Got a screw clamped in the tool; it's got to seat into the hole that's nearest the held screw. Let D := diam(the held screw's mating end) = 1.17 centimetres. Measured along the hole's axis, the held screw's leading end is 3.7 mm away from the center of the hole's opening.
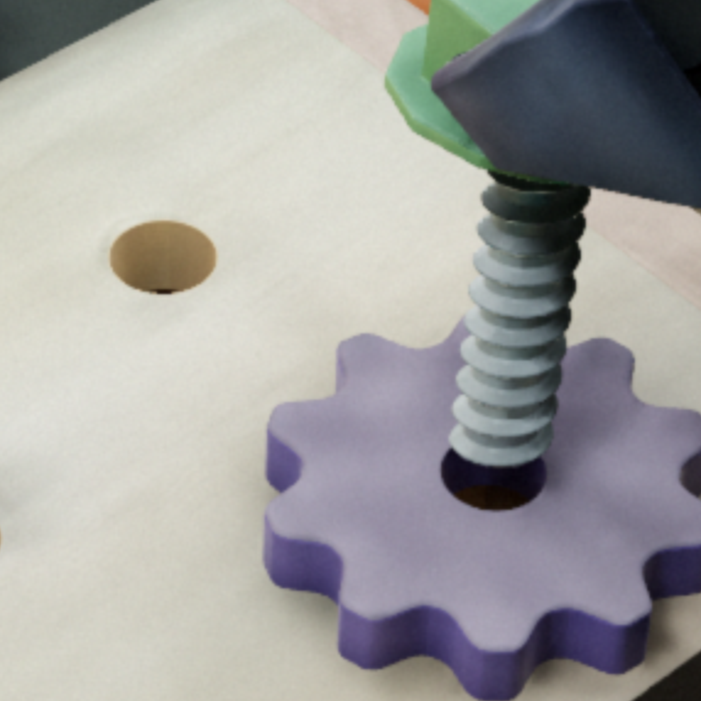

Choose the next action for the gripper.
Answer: Swing the screw's top 3° left and 11° towards the camera, pivoting on its lower end. Then guide it straight in.
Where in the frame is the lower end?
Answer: [495, 448]
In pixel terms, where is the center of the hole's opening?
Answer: [493, 471]
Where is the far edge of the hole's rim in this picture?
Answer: [497, 433]
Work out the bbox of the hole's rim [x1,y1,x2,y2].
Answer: [441, 433, 546, 510]
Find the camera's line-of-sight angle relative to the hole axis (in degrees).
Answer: 43
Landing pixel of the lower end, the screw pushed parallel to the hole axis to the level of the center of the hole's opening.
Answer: [493, 471]
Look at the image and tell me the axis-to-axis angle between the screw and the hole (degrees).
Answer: 11
